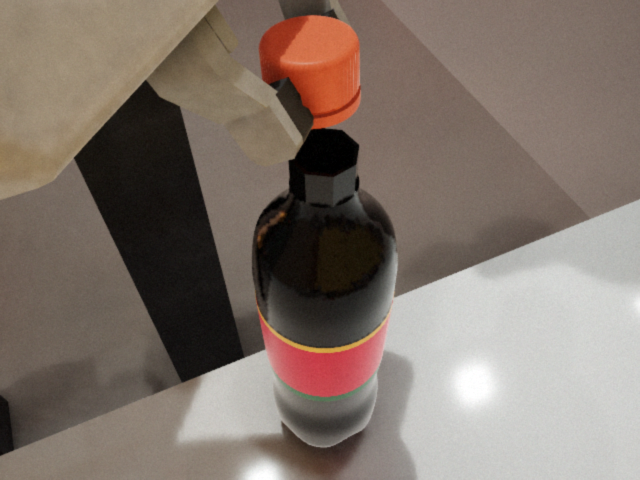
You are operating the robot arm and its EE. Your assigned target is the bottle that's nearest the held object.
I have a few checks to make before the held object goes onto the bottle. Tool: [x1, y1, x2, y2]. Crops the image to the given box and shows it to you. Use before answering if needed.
[200, 10, 430, 240]
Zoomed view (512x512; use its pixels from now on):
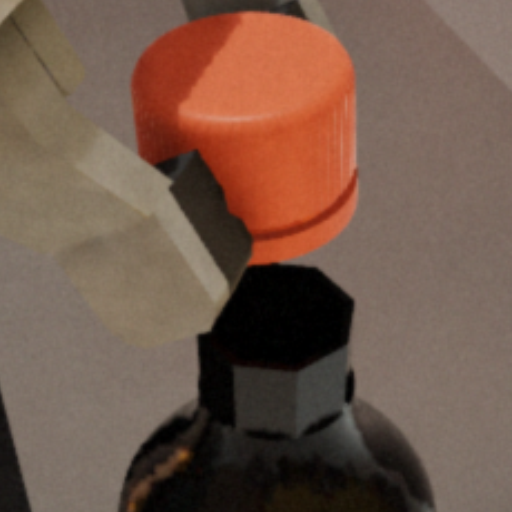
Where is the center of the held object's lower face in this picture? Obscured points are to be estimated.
[250, 200]
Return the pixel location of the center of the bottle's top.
[275, 314]
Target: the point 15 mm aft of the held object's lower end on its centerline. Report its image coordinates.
[244, 106]
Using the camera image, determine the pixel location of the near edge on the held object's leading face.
[250, 268]
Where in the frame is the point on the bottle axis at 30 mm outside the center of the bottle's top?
[274, 153]
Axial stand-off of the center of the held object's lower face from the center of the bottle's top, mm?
20.8 mm
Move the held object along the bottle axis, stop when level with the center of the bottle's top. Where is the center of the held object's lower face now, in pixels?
[253, 308]
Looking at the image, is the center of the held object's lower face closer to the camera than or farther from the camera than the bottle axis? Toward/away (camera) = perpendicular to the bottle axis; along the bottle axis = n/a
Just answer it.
farther
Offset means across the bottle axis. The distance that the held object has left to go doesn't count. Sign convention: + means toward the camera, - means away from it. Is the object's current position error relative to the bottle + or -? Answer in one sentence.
The error is -.
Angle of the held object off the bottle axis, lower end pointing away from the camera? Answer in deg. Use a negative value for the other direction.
-3
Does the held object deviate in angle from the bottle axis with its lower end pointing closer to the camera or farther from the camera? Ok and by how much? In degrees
3 degrees closer
